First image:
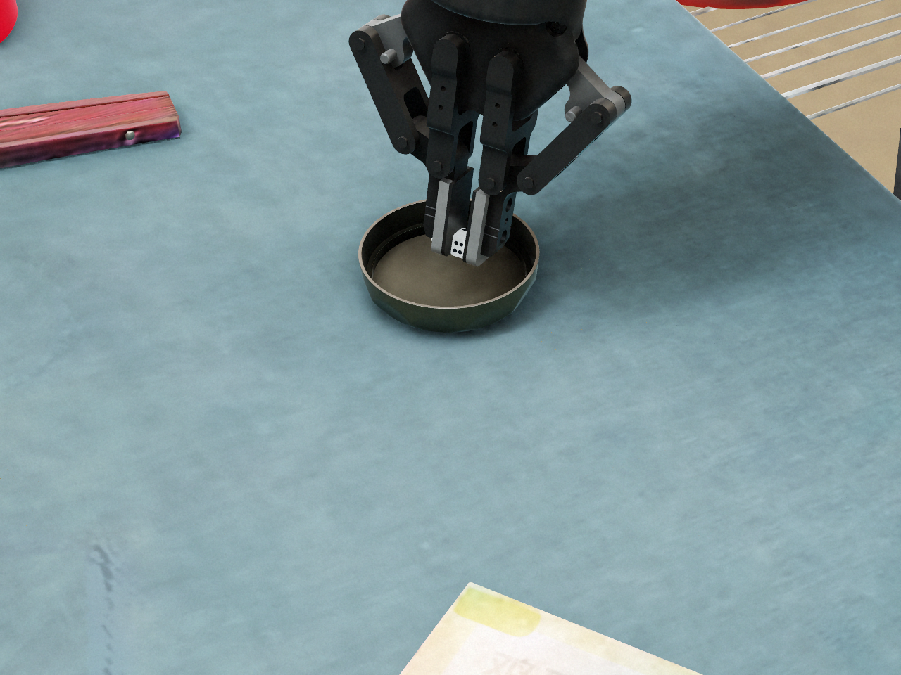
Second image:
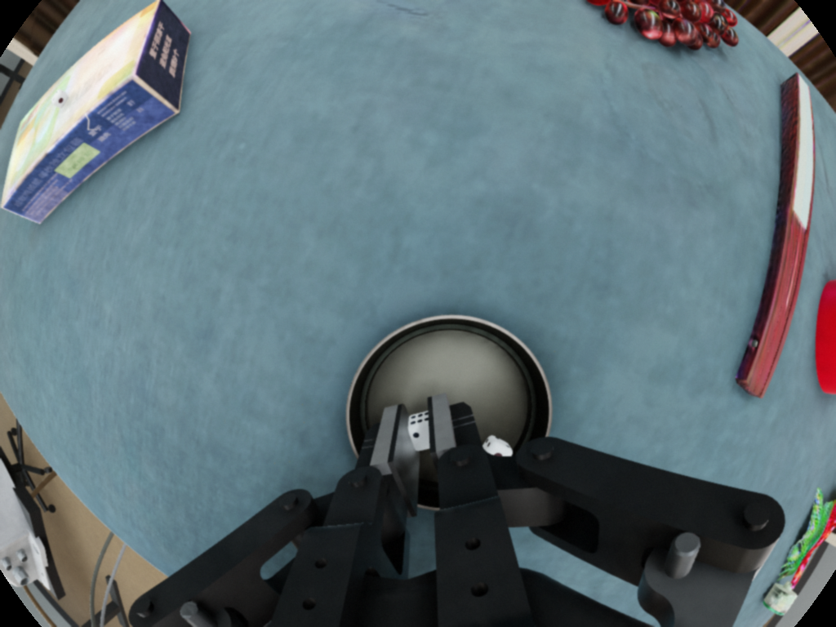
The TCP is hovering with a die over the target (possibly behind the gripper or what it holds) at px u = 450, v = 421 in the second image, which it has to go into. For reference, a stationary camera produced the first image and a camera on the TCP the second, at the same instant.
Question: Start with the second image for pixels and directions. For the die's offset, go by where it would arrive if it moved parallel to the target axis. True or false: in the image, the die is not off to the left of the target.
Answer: False
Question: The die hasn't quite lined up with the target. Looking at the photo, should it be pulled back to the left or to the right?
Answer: It should be pulled back to the right.
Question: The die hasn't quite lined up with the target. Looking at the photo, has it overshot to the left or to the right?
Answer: It has overshot to the left.
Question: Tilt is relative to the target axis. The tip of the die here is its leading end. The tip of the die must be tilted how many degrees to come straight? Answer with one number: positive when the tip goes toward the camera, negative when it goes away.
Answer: -14°
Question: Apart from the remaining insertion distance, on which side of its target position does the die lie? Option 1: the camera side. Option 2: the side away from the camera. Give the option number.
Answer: 1
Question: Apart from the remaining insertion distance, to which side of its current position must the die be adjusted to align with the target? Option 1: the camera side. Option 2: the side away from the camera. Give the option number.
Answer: 2
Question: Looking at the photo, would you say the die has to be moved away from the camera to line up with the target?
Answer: Yes
